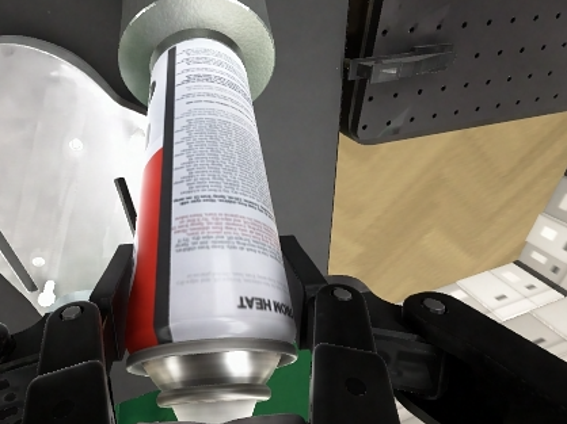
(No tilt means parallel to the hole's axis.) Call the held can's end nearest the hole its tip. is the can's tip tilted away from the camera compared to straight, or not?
yes
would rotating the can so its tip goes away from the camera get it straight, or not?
no
